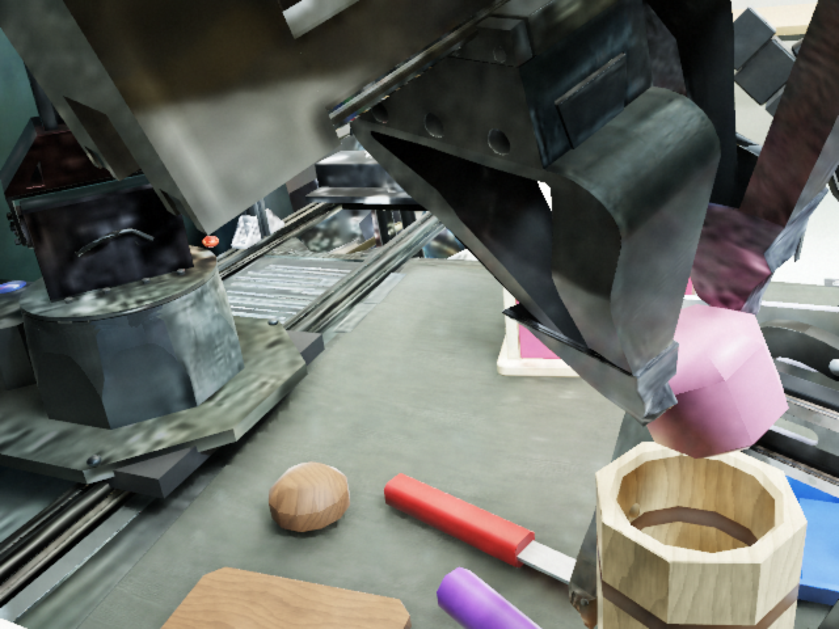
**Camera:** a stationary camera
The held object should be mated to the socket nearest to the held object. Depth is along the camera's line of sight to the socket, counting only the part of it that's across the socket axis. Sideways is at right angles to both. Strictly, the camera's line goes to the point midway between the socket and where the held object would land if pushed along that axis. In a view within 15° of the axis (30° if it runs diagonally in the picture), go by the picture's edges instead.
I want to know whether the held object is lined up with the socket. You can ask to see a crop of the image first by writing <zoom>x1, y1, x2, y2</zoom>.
<zoom>429, 219, 839, 629</zoom>
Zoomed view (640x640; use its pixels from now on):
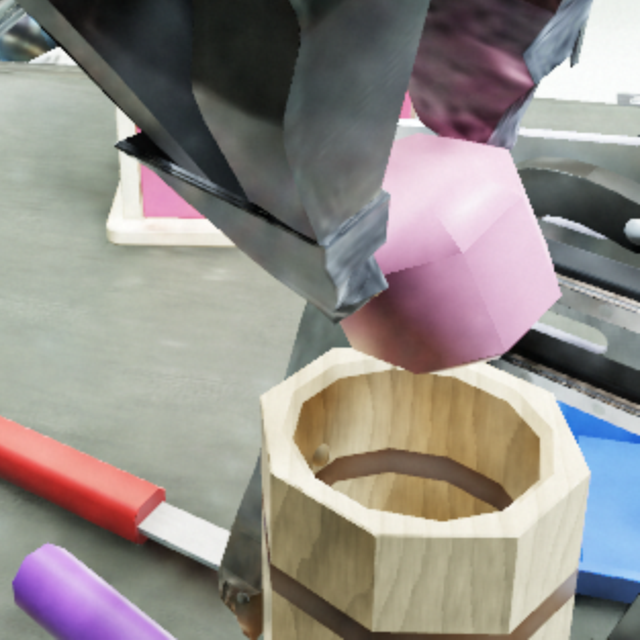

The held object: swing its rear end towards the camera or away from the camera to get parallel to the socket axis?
Away

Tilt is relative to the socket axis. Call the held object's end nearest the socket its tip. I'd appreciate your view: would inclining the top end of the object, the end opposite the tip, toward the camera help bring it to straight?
No

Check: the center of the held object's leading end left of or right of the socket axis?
Right
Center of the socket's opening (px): (416, 432)
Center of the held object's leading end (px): (460, 322)
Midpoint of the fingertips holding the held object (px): (412, 223)
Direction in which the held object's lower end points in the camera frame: [0.48, 0.80, 0.37]
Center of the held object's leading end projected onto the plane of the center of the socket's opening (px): (453, 431)
